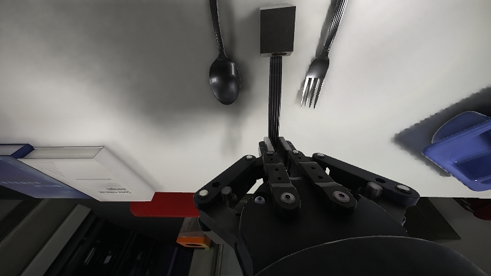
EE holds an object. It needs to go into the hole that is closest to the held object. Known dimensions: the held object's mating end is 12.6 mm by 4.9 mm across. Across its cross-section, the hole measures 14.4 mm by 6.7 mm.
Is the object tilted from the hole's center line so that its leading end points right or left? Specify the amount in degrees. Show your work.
Leading end at (276, 56)
50 mm back along its center line: (274, 108)
If it were straight, that would be at (274, 108)
The difference has a component of 0.1 px left
At about 0.94 px/mm, that's 0.1 / 0.94 = 0.1 mm
Its tail end leans asin(0.1 / 50) = 0° that way
Final answer: 0°
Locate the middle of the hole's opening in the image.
(279, 54)
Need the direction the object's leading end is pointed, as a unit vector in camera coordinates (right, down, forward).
[-0.02, -0.96, -0.29]
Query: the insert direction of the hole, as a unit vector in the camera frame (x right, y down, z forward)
[-0.03, -0.96, -0.29]
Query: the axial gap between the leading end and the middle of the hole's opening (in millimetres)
1.3
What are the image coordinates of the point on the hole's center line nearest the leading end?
(279, 55)
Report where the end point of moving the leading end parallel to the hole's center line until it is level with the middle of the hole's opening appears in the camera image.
(276, 55)
